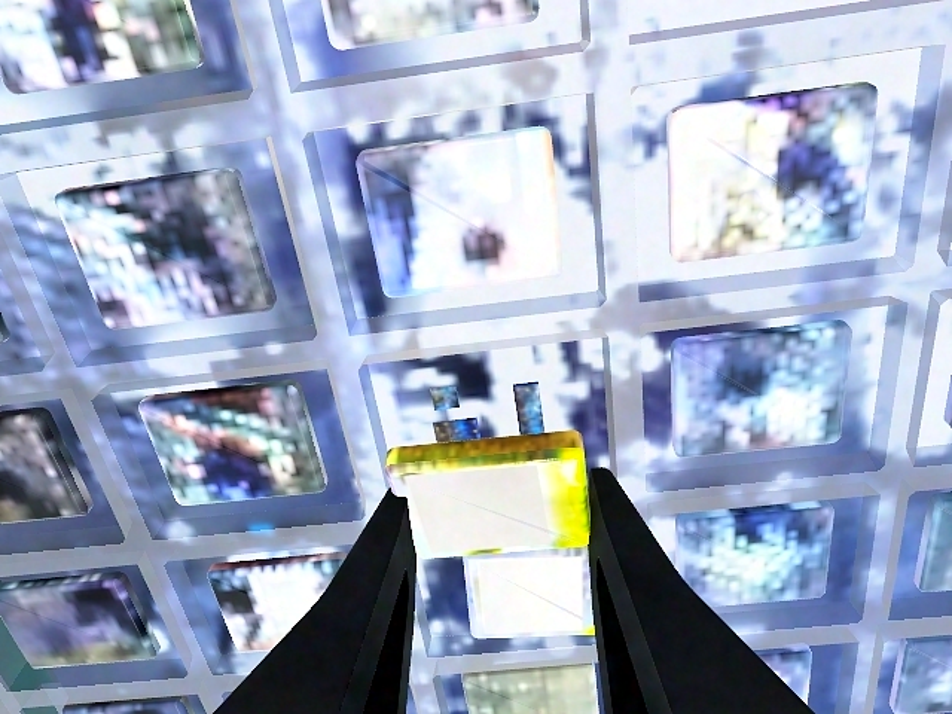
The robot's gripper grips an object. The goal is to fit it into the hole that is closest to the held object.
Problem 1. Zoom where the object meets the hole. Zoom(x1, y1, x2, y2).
zoom(230, 170, 710, 650)
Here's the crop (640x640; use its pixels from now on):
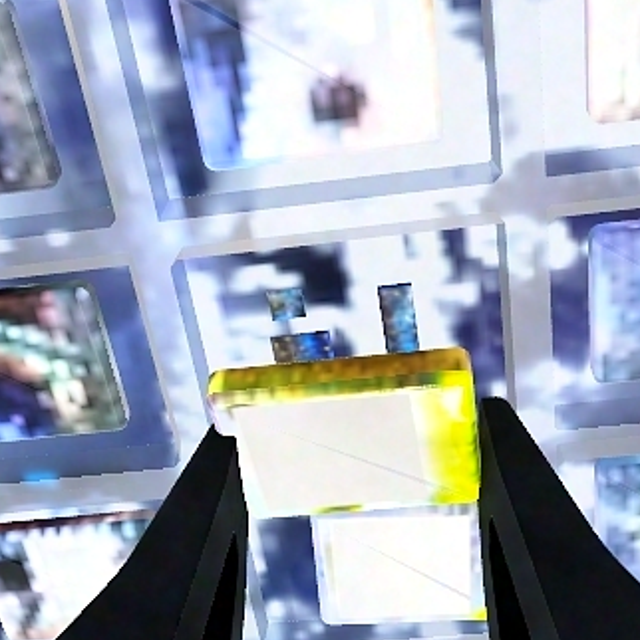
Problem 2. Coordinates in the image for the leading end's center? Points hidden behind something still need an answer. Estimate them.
[351, 421]
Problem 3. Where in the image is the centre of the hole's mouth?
[351, 351]
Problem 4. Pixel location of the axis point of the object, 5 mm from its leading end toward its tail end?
[351, 452]
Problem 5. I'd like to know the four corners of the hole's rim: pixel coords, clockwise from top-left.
[167, 260], [505, 222], [518, 434], [216, 463]
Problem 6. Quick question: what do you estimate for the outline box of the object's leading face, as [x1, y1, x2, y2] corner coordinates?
[206, 341, 481, 490]
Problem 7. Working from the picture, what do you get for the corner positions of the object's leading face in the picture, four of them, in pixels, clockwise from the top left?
[206, 366], [468, 341], [481, 471], [250, 490]
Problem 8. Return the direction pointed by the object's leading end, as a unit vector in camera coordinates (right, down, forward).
[0.02, -0.66, 0.75]
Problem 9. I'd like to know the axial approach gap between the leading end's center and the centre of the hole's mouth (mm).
16.5
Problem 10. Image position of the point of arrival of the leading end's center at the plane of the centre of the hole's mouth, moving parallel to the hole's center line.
[350, 350]
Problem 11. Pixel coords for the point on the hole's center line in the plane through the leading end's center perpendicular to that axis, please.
[351, 422]
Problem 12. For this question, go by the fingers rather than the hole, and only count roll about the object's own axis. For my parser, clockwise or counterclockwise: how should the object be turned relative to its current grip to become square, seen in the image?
clockwise
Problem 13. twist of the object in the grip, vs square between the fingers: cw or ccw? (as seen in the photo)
ccw
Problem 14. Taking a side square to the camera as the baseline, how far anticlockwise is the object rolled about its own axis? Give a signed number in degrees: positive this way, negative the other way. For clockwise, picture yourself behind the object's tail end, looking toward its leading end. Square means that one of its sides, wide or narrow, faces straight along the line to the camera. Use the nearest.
8
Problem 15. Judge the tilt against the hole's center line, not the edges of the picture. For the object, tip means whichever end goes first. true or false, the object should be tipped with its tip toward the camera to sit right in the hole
false
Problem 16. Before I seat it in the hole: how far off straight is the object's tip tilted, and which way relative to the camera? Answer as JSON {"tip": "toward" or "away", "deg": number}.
{"tip": "toward", "deg": 13}
